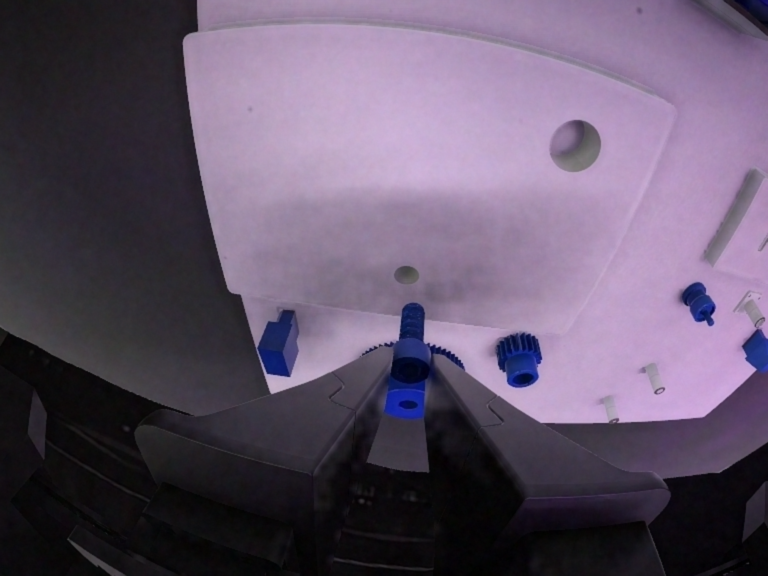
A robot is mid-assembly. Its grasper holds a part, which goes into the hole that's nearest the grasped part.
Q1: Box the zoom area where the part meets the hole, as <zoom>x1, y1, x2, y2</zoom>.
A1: <zoom>350, 230, 520, 400</zoom>
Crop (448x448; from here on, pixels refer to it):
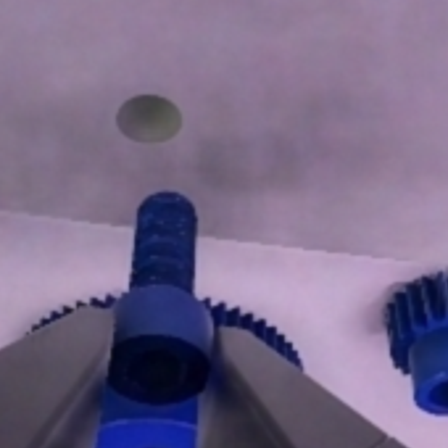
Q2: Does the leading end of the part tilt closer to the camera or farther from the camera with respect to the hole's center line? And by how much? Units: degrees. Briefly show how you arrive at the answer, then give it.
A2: Leading end at (167, 214)
20 mm back along its center line: (162, 319)
If it were straight, that would be at (160, 332)
The difference has a component of 12.6 px closer to the camera
At about 4.84 px/mm, that's 12.6 / 4.84 = 2.6 mm
Its rear end leans asin(2.6 / 20) = 7° that way, so its leading end points farther from the camera
Final answer: farther, 7°
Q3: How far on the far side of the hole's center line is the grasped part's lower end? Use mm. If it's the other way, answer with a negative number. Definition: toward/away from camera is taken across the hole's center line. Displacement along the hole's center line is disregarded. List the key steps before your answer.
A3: Leading end at (167, 214), hole at (149, 121)
Gap along the axis ≈ 9.5 mm
Pushed straight in, it lands at (169, 166)
Its miss has a component of 44.2 px farther from the camera
Scale that way ≈ 5.21 px/mm
Offset = 44.2 / 5.21 = 8.5 mm
Final answer: 8.5
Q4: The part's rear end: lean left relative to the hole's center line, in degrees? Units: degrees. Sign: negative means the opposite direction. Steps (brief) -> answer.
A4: Leading end at (167, 214)
20 mm back along its center line: (162, 319)
If it were straight, that would be at (160, 332)
The difference has a component of 0.6 px right
At about 8.18 px/mm, that's 0.6 / 8.18 = 0.1 mm
Its rear end leans asin(0.1 / 20) = 0° that way
Final answer: 0
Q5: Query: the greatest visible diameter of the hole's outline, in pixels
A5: 65 px
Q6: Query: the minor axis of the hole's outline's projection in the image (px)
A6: 49 px
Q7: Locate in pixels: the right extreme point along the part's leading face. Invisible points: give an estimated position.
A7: (197, 216)
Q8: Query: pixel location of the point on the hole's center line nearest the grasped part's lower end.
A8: (145, 168)
